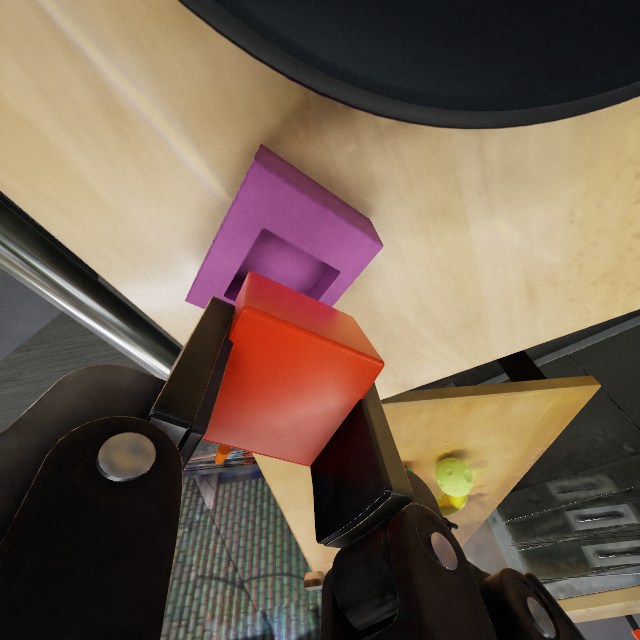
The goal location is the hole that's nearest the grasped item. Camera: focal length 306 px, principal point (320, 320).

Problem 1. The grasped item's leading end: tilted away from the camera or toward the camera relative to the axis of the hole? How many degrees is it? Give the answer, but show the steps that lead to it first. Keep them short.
If it were straight, the grasped item would be seen about 44° from end-on
It's seen about 28° from end-on
Its tail end leans 44 - 28 = 16° toward the camera, so its leading end points away from the camera
=> away, 16 degrees
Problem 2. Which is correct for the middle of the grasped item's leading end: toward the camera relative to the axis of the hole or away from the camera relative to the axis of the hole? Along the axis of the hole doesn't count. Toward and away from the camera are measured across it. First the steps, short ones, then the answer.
Leading end at (279, 342), hole at (281, 284)
Gap along the axis ≈ 36.4 mm
Pushed straight in, it lands at (282, 276)
Its miss has a component of 7.5 px toward the camera
Scale that way ≈ 2.2 px/mm
Offset = 7.5 / 2.2 = 3.4 mm
=> toward
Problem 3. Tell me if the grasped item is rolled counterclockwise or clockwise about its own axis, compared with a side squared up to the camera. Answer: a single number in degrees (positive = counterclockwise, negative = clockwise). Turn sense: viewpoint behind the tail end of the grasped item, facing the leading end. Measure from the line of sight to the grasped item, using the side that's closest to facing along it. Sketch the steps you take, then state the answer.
Across its leading end, its midline runs from (225, 321) to (327, 361)
Square to the camera, that would run from (222, 349) to (334, 336)
So it's rolled about 31° clockwise
=> -31
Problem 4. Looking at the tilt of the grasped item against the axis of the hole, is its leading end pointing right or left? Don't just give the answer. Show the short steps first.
Leading end at (279, 342)
20 mm back along its center line: (284, 381)
If it were straight, that would be at (277, 399)
The difference has a component of 5.6 px right
At about 4.23 px/mm, that's 5.6 / 4.23 = 1.3 mm
Its tail end leans asin(1.3 / 20) = 4° that way, so its leading end points left
=> left
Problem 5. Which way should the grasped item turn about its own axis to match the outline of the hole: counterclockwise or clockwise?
clockwise
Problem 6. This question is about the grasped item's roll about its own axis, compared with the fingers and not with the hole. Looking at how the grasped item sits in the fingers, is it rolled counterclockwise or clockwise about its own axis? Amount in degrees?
counterclockwise, 5 degrees
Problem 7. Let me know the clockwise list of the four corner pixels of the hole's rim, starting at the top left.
(262, 226), (341, 272), (295, 328), (222, 296)
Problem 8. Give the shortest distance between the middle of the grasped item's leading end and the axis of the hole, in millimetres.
3.4 mm
